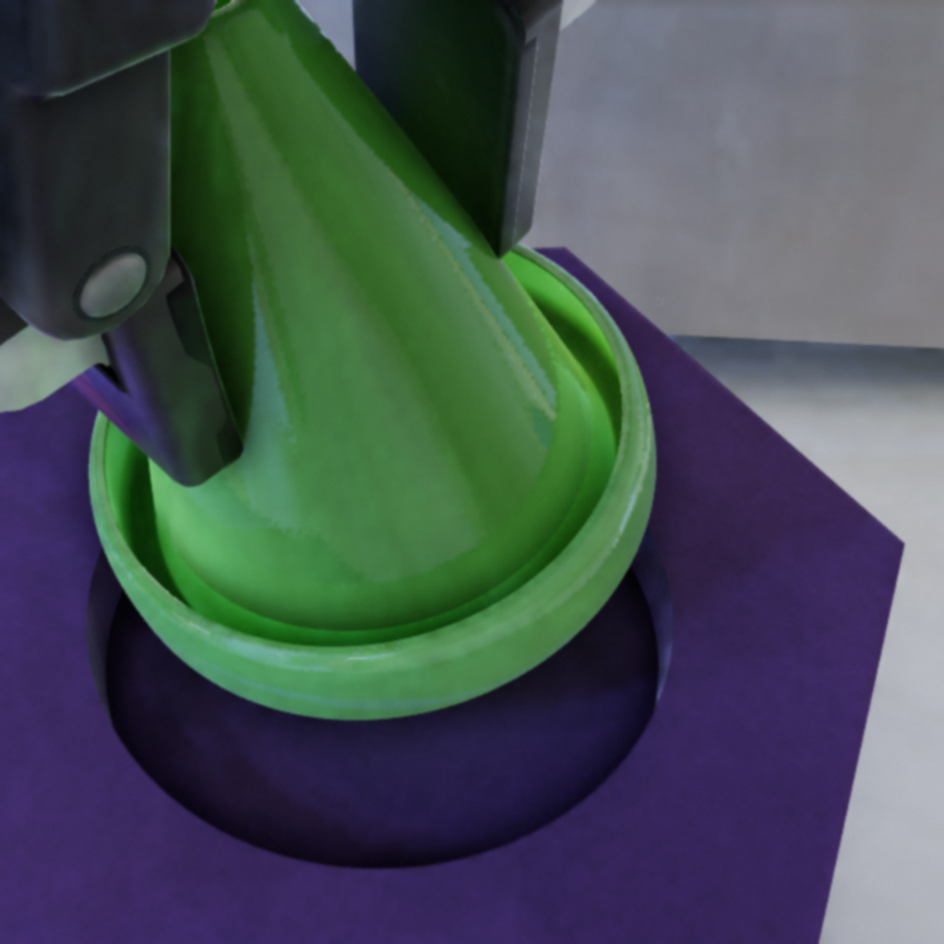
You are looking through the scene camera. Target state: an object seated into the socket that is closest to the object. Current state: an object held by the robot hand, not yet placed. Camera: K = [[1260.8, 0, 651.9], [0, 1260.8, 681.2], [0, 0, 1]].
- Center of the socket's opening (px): (393, 599)
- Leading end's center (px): (389, 478)
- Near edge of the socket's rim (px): (398, 869)
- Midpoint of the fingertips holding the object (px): (314, 314)
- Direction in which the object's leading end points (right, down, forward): [0.02, 0.43, 0.90]
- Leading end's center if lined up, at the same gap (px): (392, 558)
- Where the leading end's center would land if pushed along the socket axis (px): (390, 522)
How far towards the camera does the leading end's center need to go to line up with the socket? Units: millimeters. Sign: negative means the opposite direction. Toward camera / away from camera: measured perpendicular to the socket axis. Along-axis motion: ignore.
12.7
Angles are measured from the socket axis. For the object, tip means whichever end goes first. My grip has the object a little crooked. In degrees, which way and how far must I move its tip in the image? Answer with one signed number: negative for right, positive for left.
11°
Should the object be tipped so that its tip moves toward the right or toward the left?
Its tip should move toward the left.
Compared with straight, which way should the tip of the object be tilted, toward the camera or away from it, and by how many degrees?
Toward the camera, 4°
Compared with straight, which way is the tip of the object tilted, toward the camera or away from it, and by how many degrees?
Away from the camera, 4°
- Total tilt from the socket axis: 12 degrees
